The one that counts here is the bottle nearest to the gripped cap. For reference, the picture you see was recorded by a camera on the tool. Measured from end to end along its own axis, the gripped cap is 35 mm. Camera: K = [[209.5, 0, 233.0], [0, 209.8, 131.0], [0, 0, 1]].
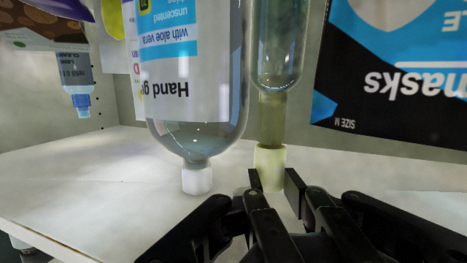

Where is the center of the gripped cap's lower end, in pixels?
[270, 145]

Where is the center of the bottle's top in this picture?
[270, 141]

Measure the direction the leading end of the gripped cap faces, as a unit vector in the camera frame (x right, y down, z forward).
[0.01, -0.98, -0.18]

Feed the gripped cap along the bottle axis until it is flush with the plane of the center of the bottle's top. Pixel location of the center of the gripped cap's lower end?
[270, 141]

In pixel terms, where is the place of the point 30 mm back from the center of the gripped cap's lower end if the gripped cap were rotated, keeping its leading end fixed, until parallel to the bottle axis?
[269, 180]

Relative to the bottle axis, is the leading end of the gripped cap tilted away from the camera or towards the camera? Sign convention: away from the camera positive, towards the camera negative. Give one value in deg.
4.0

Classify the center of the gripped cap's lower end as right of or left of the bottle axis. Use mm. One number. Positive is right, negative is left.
0.3

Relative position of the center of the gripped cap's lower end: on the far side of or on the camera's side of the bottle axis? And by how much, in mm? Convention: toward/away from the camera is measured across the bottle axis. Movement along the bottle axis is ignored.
Hard to tell from this view: probably between 4.0 mm to the camera's side and 8.0 mm to the far side. A closer look or another angle would help.
